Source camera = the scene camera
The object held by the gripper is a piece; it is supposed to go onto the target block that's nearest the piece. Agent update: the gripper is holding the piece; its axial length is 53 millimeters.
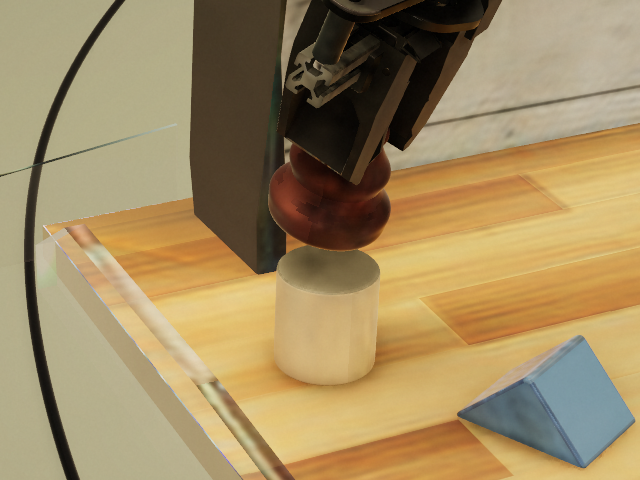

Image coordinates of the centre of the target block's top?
(328, 267)
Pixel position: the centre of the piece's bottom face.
(323, 221)
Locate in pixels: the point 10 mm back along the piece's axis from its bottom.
(332, 191)
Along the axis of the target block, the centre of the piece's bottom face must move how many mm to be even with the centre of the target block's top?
13.5 mm
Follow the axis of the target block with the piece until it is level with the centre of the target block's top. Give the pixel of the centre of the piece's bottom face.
(321, 264)
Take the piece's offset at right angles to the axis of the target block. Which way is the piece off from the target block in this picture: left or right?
left
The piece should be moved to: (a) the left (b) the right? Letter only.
b
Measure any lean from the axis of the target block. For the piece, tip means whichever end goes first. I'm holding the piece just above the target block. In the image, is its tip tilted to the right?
No
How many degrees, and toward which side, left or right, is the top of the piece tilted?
11 degrees, right
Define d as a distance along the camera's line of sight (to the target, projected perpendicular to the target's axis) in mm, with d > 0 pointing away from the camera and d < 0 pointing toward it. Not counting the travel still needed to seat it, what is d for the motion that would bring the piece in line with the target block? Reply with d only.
-1.2
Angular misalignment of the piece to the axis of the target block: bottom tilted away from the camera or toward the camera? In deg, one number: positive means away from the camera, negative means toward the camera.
+7
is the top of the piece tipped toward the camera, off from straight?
yes
